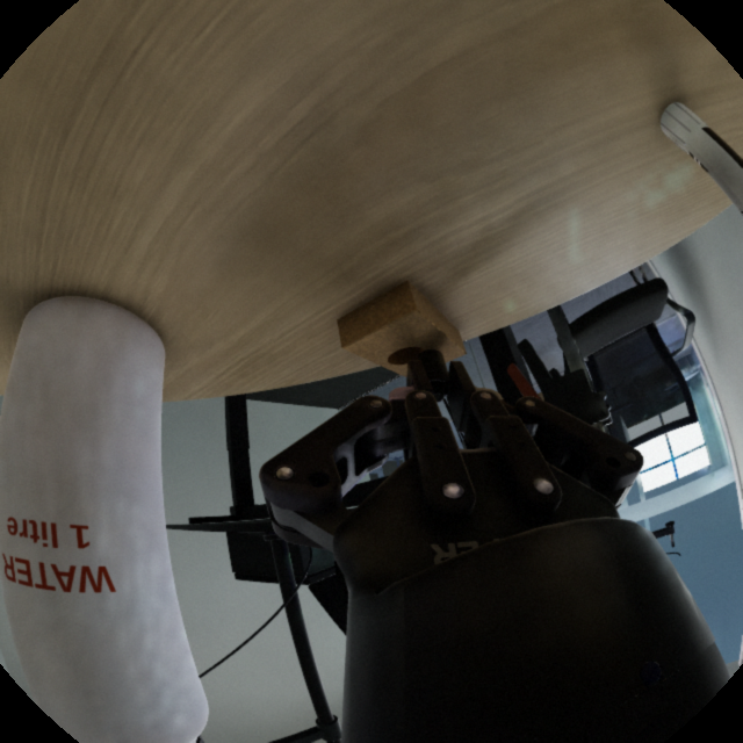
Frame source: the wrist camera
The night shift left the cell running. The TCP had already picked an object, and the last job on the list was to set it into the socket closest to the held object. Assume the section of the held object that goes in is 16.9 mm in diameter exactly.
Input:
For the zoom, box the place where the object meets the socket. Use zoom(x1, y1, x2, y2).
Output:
zoom(360, 310, 490, 440)
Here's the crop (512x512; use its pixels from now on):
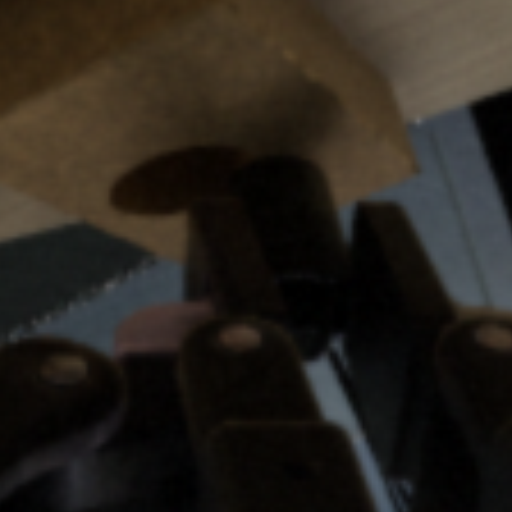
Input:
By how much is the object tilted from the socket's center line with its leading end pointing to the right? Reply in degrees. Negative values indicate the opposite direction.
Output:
7
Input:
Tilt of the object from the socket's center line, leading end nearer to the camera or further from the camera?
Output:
further
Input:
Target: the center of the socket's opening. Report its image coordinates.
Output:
(183, 182)
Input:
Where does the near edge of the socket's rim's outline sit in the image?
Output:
(171, 150)
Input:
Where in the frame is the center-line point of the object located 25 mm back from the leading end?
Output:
(296, 326)
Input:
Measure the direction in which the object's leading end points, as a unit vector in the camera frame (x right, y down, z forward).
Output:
[0.01, -0.75, 0.66]
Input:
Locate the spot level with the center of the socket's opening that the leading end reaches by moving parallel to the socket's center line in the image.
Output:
(265, 153)
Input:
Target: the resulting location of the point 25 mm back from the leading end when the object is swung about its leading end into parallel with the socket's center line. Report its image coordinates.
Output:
(322, 349)
